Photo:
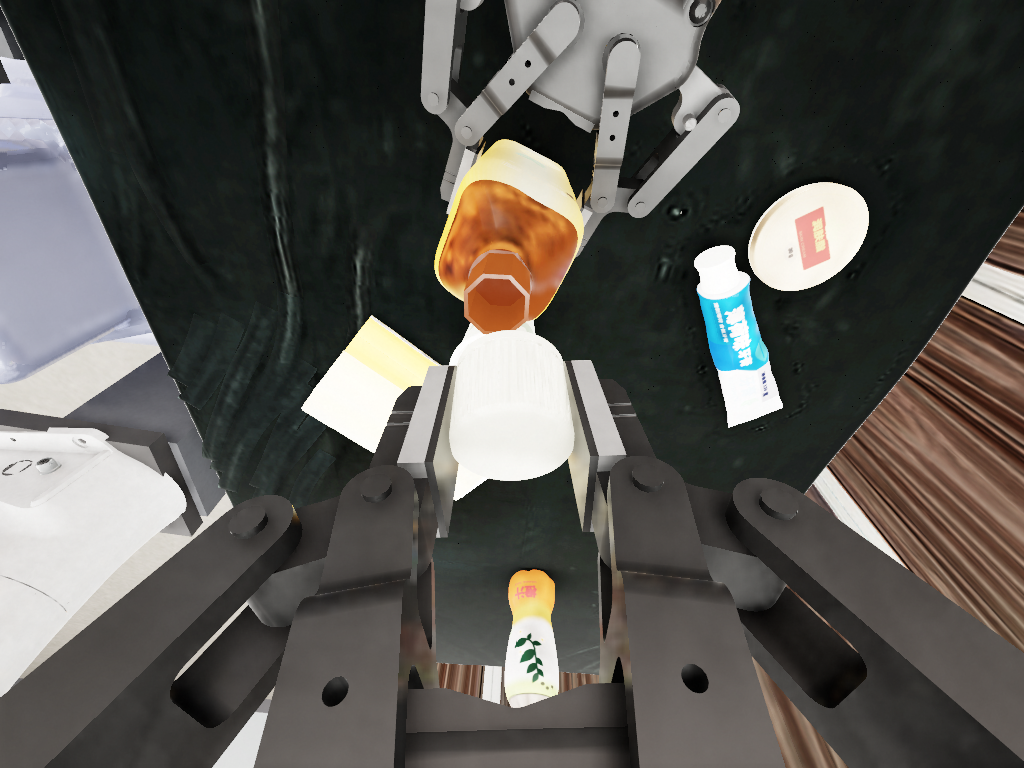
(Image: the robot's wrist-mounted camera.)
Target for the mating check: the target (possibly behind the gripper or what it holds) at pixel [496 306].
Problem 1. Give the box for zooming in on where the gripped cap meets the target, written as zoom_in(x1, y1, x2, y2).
zoom_in(350, 230, 620, 500)
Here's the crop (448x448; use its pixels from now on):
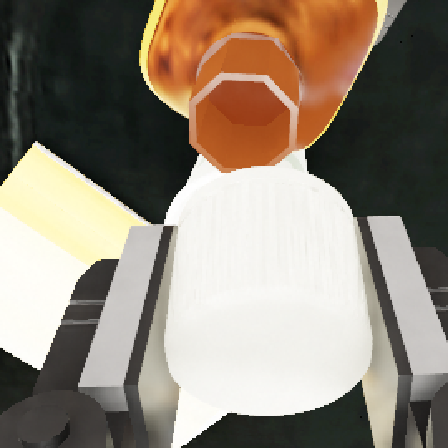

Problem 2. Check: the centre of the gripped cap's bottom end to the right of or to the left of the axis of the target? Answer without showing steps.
right

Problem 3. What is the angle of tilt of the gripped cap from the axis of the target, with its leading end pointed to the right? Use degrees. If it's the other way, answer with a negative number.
-5

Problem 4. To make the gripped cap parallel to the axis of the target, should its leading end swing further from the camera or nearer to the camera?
further

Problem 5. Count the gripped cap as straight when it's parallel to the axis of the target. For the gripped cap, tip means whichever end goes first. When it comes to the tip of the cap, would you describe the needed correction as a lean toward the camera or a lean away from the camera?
Away

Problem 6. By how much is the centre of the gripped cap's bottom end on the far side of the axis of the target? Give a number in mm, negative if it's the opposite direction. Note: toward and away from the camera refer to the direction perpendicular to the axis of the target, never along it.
3.5

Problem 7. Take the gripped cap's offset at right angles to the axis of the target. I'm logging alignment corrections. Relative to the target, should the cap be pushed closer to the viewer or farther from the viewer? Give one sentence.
It should be pushed closer to the viewer.
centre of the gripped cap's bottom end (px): [266, 237]
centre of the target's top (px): [243, 126]
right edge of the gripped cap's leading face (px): [353, 243]
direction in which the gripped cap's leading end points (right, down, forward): [-0.02, -0.70, 0.71]
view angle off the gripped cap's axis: 43°
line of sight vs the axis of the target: 25°
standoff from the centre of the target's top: 33.7 mm
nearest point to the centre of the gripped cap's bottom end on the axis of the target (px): [227, 213]
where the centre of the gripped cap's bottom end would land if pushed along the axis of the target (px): [273, 146]
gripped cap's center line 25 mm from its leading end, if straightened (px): [257, 340]
